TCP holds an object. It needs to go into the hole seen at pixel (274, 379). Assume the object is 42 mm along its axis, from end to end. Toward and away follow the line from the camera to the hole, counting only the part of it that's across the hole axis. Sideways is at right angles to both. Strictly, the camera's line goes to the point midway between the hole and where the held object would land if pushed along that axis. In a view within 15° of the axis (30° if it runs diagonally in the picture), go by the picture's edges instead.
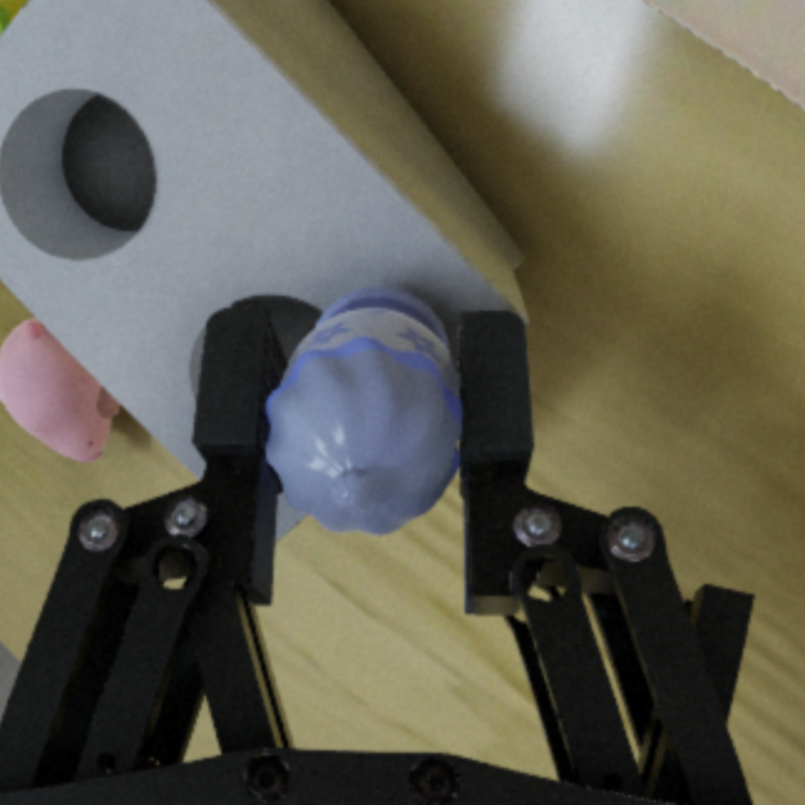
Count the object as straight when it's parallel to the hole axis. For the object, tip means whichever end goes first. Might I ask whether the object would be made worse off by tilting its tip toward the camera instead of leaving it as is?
Yes
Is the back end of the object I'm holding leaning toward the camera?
No.
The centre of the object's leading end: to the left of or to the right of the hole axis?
Right
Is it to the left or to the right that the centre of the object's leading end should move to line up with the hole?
Left
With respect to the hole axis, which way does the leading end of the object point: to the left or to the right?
Left
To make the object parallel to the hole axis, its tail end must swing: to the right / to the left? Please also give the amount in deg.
Left, 1.8°
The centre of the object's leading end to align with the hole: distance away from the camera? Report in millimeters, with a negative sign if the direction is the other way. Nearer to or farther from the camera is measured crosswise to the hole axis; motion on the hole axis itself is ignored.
11.6
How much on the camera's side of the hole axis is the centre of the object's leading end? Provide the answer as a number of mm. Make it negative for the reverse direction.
11.6
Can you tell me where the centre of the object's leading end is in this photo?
x=379, y=351
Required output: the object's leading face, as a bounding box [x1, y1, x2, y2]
[311, 285, 448, 413]
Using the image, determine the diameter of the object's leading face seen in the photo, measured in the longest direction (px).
138 px
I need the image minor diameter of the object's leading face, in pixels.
127 px
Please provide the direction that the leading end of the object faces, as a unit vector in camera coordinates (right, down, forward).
[0.07, -0.27, 0.96]
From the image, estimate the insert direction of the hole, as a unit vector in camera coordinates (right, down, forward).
[0.07, -0.21, 0.98]
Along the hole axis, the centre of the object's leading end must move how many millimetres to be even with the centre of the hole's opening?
2.9 mm
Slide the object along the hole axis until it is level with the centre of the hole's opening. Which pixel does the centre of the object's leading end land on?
x=381, y=345
